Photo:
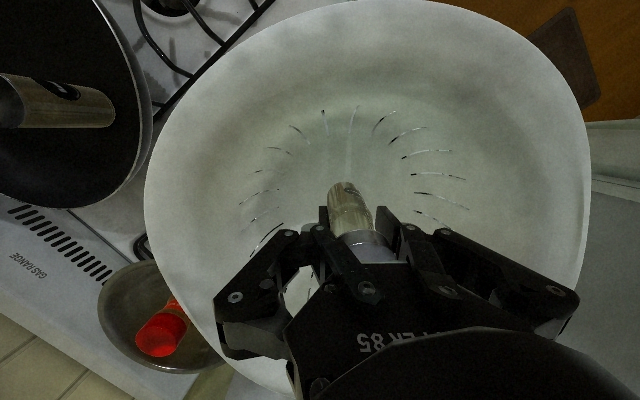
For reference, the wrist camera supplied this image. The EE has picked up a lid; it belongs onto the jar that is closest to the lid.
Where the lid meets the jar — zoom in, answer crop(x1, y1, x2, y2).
crop(310, 190, 430, 310)
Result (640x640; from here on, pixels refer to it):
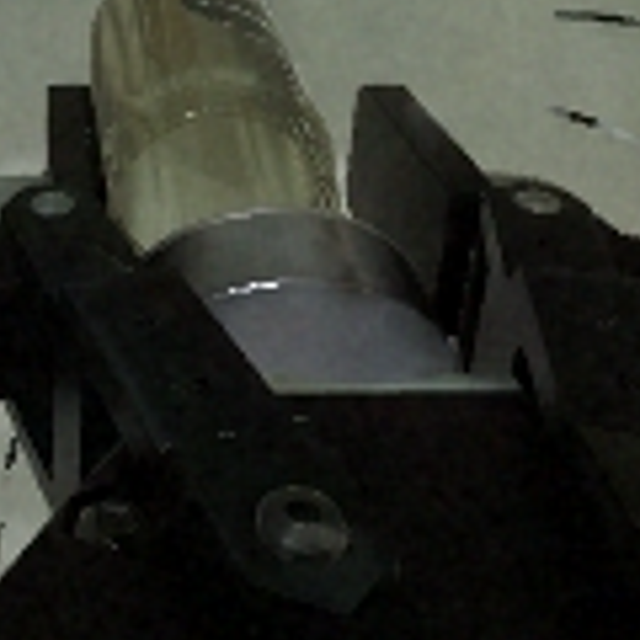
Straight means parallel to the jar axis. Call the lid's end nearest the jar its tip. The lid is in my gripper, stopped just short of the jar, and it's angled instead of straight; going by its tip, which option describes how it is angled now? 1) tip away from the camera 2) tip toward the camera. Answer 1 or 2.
2
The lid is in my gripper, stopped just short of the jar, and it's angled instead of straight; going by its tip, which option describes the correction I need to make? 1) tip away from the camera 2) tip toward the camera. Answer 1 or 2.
1
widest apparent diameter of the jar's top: 239 px
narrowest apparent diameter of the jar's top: 209 px
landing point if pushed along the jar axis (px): (229, 215)
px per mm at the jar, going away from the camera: 5.5
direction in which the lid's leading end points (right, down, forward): [-0.04, -0.52, 0.86]
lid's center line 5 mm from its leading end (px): (266, 363)
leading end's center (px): (258, 334)
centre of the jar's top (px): (222, 217)
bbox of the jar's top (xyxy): [103, 109, 341, 318]
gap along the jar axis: 33.5 mm
